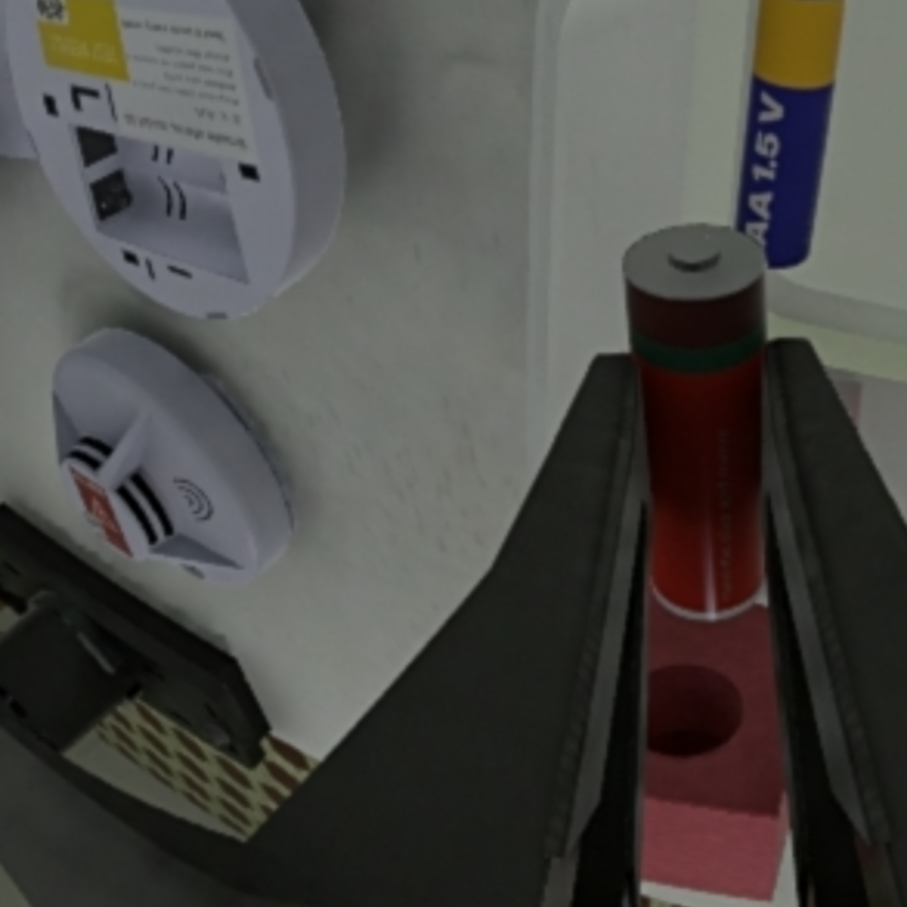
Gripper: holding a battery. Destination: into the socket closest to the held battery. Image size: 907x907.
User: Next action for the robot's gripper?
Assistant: Shift the battery 4.3 mm left and 2.7 mm closer to the camera. Then slide it straight in.
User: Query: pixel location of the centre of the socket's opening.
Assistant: (682, 709)
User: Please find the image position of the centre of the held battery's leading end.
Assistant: (708, 578)
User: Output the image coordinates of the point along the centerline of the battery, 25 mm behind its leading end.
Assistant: (702, 438)
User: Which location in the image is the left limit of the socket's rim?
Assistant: (620, 711)
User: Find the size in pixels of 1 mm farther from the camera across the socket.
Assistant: 5.5
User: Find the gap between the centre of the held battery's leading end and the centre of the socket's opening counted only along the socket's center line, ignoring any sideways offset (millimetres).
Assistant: 26.9
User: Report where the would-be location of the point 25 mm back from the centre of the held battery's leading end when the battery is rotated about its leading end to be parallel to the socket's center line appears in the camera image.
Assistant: (703, 435)
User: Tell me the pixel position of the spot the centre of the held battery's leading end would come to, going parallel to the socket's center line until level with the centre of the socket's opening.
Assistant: (712, 692)
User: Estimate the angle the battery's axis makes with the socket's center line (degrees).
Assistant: 1
